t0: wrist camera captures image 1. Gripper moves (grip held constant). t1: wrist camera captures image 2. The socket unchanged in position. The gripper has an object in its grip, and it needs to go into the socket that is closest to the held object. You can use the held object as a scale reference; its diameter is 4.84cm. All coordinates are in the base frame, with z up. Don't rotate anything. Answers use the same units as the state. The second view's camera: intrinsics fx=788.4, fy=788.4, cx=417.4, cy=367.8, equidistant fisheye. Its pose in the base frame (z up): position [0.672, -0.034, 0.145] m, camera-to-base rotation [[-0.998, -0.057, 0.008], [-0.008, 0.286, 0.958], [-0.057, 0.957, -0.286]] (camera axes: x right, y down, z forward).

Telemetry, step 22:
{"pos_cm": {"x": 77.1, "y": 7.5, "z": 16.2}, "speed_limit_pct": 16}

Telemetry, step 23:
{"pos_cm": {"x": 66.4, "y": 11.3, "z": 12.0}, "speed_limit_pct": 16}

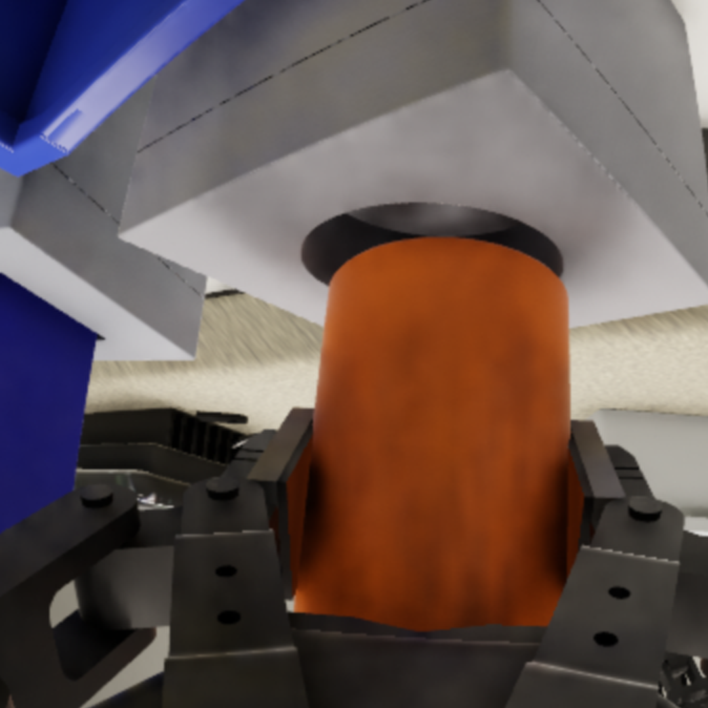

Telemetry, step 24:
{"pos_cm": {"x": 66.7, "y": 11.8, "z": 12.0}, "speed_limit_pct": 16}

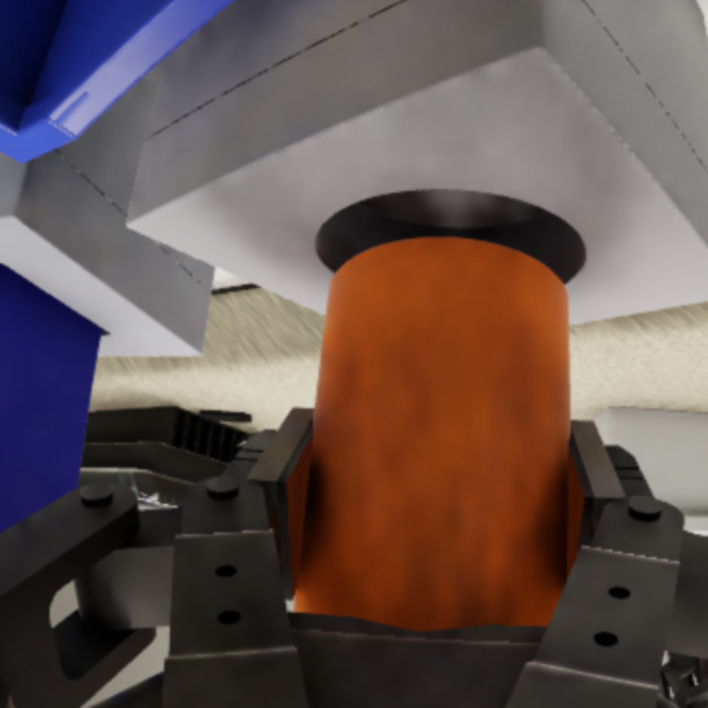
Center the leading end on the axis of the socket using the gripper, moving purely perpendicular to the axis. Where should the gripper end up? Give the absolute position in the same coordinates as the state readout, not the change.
{"x": 66.7, "y": 11.0, "z": 12.0}

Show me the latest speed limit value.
16%

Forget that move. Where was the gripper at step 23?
{"x": 66.4, "y": 11.3, "z": 12.0}

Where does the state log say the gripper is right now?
{"x": 66.7, "y": 11.8, "z": 12.0}

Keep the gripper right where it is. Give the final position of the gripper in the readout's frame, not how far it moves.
{"x": 66.7, "y": 11.8, "z": 12.0}
